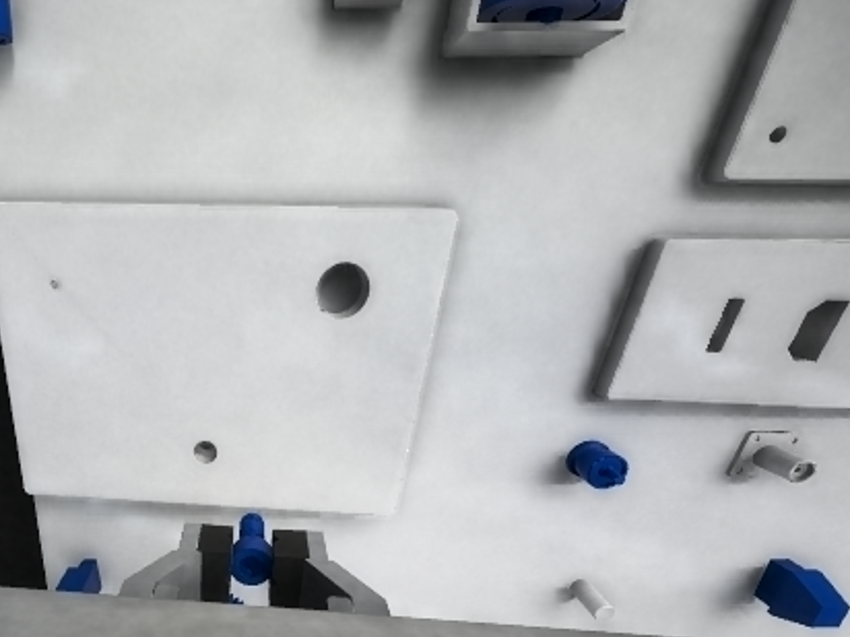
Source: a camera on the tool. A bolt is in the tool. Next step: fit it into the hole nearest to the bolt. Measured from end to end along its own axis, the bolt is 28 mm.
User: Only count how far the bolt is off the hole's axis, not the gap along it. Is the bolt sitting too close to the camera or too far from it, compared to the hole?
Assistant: Too far

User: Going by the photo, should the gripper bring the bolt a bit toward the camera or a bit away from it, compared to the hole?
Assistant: A bit toward the camera, 9.3 mm.

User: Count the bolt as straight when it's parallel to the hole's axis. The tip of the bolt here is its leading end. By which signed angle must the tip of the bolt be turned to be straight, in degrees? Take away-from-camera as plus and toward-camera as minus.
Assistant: -3°

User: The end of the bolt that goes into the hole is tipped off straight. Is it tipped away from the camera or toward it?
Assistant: away

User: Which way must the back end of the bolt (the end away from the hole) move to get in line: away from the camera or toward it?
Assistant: Away from the camera

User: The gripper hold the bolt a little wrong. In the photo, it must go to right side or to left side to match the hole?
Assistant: Left side

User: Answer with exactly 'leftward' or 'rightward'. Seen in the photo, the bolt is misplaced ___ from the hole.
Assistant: rightward
